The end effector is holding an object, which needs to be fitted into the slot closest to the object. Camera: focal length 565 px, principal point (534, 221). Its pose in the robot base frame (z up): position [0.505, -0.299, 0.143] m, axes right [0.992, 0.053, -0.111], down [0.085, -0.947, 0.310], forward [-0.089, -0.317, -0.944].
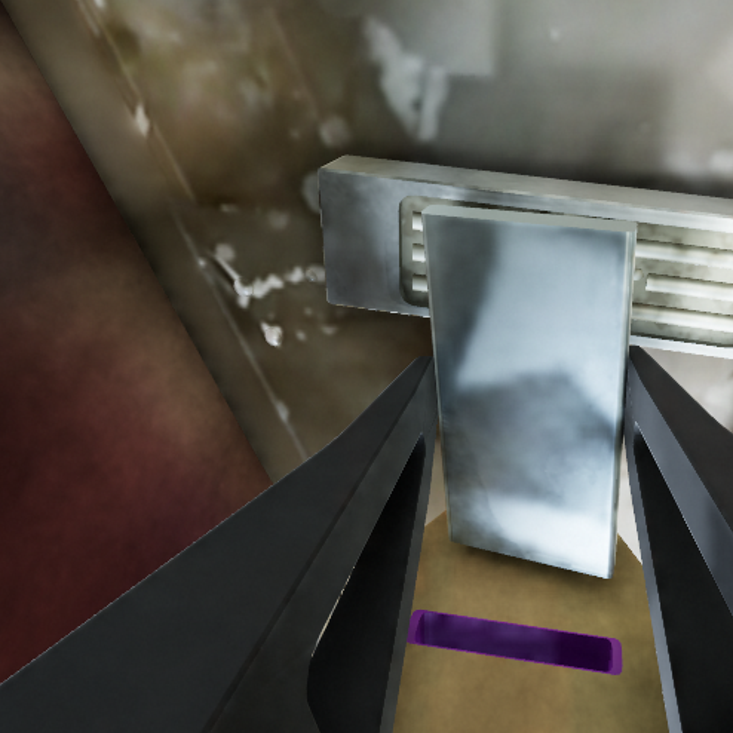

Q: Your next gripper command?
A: Swing the object's rear end 3° right and 3° away from the camera, pivoting on its leading end. Roll it 8° counterclockwise, as seen from its rear end. Shift the object 0.23 cm left and 1.68 cm toward the camera. Then guide it straight in.

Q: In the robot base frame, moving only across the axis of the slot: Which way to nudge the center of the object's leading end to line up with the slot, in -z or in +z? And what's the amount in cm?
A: +z, 1.69 cm

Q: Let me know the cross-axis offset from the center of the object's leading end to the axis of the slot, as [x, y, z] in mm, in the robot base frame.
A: [-1.0, 0.0, 16.9]

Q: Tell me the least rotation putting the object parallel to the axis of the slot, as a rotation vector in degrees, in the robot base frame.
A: [-3, 0, -3]

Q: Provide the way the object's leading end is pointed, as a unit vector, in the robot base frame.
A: [0.05, -1.00, -0.06]

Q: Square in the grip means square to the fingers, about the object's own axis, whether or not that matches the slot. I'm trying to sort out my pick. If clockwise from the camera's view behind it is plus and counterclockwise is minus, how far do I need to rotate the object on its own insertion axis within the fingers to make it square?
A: -15°

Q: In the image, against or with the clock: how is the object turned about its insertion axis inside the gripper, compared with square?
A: with the clock

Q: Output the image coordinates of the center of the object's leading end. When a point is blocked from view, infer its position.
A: (529, 549)

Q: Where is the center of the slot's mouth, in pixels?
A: (513, 640)

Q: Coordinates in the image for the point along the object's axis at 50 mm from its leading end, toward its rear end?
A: (527, 362)

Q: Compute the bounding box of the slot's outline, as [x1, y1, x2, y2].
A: [412, 611, 612, 672]

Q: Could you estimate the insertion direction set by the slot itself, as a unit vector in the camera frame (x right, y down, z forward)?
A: [-0.05, 0.95, 0.32]

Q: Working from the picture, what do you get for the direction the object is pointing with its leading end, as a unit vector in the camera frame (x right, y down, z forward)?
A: [0.01, 0.93, 0.36]

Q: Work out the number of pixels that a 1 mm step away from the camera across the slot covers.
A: 5.1

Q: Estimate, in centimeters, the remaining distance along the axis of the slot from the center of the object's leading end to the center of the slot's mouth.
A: 0.50 cm

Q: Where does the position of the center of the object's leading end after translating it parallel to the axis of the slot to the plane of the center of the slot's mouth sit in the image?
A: (528, 566)
